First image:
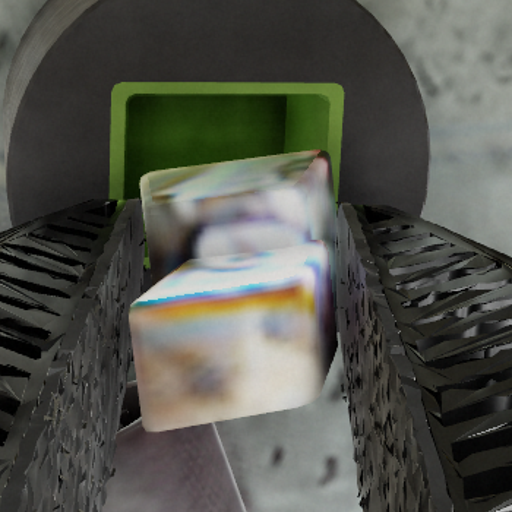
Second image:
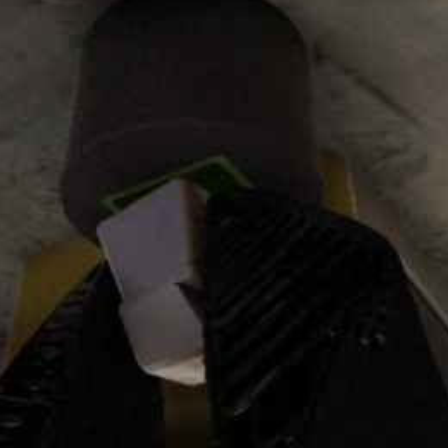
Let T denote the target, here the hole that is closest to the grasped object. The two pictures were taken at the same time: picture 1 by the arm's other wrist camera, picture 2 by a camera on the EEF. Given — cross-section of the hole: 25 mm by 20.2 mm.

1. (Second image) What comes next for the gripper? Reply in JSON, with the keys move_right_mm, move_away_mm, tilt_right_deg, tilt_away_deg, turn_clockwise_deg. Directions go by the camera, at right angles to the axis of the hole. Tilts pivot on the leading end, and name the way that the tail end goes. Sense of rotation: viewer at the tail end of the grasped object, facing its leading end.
{"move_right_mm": 4.2, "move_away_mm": 4.1, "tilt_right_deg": -7, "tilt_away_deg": -1, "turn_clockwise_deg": 8}

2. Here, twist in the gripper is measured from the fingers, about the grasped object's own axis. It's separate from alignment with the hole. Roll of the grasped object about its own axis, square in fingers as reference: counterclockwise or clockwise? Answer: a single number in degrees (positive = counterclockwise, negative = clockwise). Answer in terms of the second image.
7

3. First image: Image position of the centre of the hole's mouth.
(226, 175)

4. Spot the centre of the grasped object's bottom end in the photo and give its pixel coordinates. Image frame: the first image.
(241, 233)

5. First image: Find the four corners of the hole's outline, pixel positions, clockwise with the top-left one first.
(125, 93), (330, 94), (321, 253), (121, 257)

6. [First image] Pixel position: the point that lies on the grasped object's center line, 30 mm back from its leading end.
(285, 307)

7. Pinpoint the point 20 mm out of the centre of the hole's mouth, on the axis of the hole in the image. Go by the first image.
(265, 224)

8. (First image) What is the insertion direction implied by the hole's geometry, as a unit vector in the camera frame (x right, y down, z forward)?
[-0.18, -0.19, 0.97]

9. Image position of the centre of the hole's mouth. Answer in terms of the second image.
(190, 206)

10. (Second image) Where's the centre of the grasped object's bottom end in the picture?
(168, 215)

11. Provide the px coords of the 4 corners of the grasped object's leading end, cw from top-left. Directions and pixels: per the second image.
(94, 223), (180, 172), (242, 207), (158, 252)

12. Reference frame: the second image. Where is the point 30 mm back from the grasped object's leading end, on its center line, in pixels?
(183, 367)

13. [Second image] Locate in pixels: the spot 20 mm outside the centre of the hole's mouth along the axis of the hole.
(188, 297)

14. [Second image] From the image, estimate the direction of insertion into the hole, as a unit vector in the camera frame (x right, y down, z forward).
[0.03, -0.81, 0.59]

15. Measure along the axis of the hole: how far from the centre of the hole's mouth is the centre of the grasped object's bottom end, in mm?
4.8 mm

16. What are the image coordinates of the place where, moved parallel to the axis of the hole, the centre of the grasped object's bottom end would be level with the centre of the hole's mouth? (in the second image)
(169, 194)

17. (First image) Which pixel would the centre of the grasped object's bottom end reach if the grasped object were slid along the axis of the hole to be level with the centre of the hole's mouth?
(233, 221)

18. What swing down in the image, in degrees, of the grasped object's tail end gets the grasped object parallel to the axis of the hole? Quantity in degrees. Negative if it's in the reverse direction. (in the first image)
5

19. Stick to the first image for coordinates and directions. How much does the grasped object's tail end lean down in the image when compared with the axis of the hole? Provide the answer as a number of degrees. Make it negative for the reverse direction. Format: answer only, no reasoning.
-5

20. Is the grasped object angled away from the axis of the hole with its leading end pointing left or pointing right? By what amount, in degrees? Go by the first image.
right, 5°

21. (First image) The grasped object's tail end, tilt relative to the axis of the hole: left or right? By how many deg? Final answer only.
left, 5°
